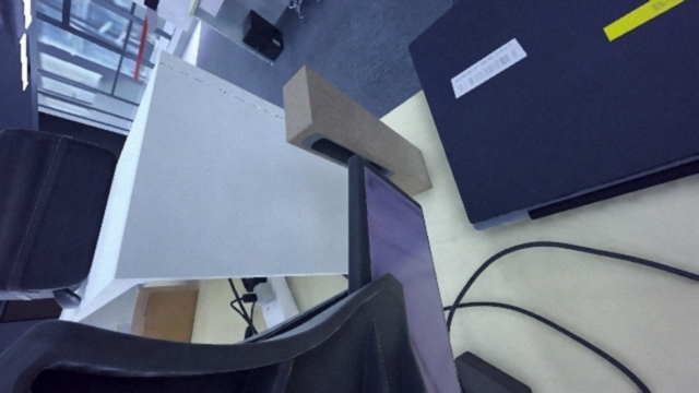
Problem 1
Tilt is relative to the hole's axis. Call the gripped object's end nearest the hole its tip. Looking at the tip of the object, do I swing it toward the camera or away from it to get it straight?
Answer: Toward
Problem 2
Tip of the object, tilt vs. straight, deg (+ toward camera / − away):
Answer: -15°
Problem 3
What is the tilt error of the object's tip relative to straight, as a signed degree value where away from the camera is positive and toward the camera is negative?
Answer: +15°
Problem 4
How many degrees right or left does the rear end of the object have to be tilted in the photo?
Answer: 6° right.
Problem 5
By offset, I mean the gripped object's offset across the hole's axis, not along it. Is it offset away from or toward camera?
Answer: Toward
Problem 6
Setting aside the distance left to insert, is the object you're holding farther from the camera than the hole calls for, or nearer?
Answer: Nearer
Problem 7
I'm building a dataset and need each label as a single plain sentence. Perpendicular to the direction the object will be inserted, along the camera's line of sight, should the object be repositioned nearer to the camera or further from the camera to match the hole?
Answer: It should be repositioned further from the camera.
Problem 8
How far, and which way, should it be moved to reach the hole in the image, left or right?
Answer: 21.8 mm left
